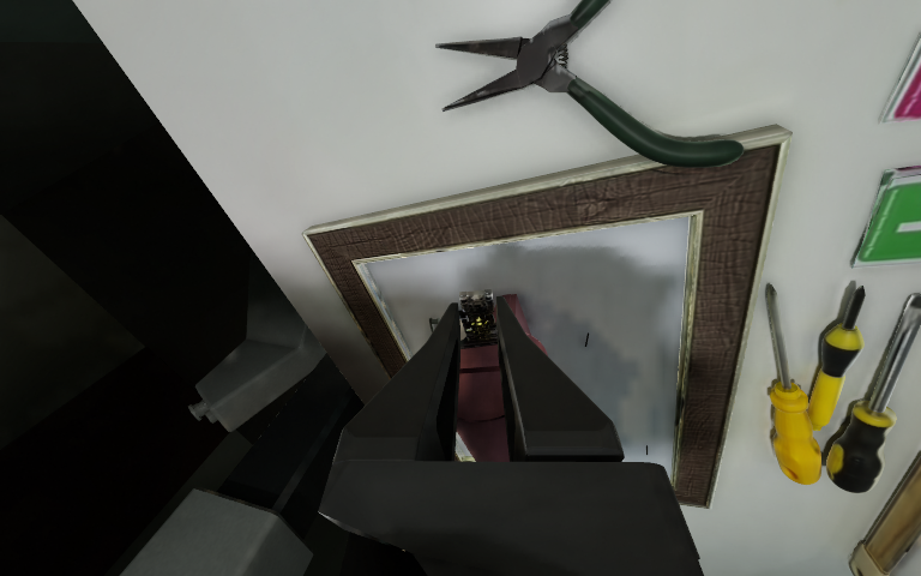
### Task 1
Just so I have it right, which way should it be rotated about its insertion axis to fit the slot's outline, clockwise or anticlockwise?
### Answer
Clockwise
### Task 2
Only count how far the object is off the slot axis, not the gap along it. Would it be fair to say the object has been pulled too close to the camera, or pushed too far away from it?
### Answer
pushed
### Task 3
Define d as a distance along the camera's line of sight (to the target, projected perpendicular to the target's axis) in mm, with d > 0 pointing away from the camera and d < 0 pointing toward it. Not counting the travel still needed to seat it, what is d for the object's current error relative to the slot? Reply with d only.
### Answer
4
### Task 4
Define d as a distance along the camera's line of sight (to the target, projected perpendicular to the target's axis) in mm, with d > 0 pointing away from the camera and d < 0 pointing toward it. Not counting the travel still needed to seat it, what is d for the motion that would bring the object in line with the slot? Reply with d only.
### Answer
-4
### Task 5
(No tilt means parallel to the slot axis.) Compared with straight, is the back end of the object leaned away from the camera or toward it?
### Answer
Toward the camera
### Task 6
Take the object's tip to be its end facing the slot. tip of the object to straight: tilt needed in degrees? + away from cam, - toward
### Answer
-17°
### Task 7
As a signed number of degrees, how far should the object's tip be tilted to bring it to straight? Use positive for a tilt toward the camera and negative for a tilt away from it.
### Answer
+17°
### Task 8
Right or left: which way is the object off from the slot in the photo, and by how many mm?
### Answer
Right, 4 mm
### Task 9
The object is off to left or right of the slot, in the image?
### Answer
Right
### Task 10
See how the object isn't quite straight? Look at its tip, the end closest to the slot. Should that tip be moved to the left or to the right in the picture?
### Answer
Right
